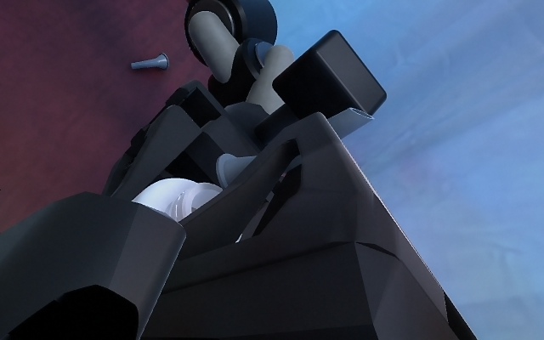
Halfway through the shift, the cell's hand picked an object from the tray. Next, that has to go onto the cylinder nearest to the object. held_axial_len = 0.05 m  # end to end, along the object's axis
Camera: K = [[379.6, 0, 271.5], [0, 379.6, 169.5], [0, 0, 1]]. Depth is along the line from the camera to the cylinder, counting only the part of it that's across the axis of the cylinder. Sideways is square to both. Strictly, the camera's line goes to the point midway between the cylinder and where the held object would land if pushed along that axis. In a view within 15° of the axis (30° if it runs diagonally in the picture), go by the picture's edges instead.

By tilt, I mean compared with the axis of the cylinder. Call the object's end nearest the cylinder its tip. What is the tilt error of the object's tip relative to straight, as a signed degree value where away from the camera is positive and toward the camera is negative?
-15°
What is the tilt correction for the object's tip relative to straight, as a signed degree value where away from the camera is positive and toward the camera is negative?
+15°
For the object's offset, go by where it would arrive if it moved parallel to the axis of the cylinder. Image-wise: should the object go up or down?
Down
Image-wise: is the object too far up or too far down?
Too far up
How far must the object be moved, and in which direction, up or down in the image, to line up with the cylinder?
4.4 mm down
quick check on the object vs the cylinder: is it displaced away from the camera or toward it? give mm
away from the camera, 8.5 mm
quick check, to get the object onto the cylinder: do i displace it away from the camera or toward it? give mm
toward the camera, 8.5 mm
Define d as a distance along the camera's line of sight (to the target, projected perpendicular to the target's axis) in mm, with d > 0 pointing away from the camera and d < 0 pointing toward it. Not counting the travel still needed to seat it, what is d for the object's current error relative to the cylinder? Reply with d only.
8.5
